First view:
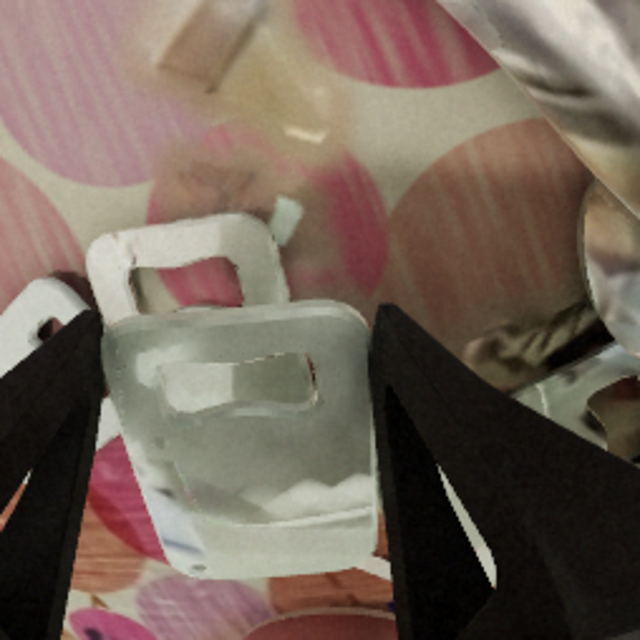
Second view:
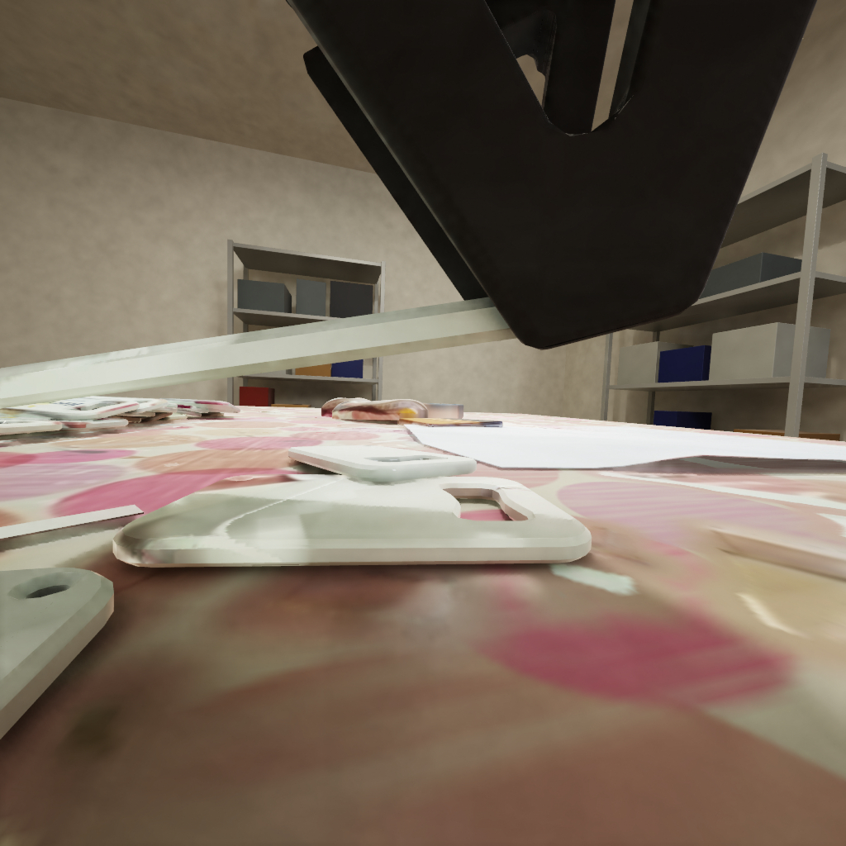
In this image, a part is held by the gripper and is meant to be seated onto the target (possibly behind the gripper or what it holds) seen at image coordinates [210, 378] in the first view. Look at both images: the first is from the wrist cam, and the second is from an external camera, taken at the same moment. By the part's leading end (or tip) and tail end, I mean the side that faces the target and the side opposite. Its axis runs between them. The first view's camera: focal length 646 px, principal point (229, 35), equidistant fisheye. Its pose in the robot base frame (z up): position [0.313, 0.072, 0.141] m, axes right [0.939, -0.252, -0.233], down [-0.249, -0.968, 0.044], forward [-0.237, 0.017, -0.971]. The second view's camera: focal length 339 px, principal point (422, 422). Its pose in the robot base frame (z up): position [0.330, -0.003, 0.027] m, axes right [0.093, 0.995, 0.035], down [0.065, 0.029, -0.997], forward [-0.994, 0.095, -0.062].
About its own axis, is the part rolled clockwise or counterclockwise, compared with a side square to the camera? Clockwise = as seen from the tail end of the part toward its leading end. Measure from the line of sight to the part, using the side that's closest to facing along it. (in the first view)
Counterclockwise
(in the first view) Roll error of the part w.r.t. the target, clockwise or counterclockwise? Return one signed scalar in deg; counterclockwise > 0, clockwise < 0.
-8
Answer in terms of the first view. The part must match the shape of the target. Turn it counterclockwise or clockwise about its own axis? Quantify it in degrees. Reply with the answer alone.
8 degrees counterclockwise
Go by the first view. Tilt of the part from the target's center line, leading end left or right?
Left
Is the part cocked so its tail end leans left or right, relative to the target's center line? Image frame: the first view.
Right
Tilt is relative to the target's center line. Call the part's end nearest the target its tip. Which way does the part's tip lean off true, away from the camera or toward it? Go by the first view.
Toward
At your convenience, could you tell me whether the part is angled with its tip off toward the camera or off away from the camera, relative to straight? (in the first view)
Toward
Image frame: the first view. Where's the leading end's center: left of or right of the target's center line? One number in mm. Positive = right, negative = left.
16.8
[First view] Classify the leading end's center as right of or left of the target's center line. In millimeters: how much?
16.8 mm right
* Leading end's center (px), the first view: (254, 462)
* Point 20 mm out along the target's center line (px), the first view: (186, 423)
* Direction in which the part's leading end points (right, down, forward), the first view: [0.04, -0.18, 0.98]
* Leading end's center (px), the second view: (343, 359)
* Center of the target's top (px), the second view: (374, 497)
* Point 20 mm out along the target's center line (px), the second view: (376, 410)
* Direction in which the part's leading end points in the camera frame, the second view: [0.13, 0.97, 0.22]
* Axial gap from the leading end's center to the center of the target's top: 29.4 mm
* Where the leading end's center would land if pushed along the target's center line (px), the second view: (339, 523)
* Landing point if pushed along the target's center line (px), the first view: (278, 389)
